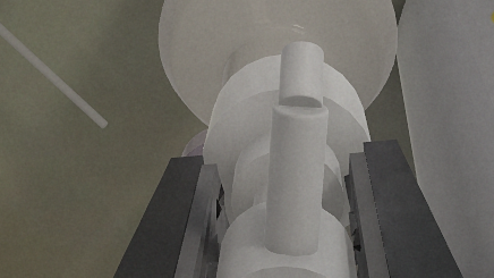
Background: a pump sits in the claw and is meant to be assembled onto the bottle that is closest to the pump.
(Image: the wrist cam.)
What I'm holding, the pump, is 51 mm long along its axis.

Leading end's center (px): (287, 125)
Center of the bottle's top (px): (277, 78)
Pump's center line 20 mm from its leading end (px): (288, 181)
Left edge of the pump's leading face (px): (211, 126)
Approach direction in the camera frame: [0.05, -0.47, 0.88]
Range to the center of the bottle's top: 13.5 cm
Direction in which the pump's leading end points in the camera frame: [0.06, -0.26, 0.96]
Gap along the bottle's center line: 12.1 mm
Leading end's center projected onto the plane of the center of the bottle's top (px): (286, 86)
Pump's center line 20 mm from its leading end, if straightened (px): (289, 208)

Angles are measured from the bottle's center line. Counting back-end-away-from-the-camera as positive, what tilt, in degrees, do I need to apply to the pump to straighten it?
13 degrees

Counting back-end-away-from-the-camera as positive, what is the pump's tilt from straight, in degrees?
-13 degrees

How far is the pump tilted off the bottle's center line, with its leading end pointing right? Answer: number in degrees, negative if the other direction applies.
0

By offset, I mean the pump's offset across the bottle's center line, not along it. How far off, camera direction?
1.7 mm too far from the camera.

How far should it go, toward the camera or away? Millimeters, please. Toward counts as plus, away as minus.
+1.7 mm
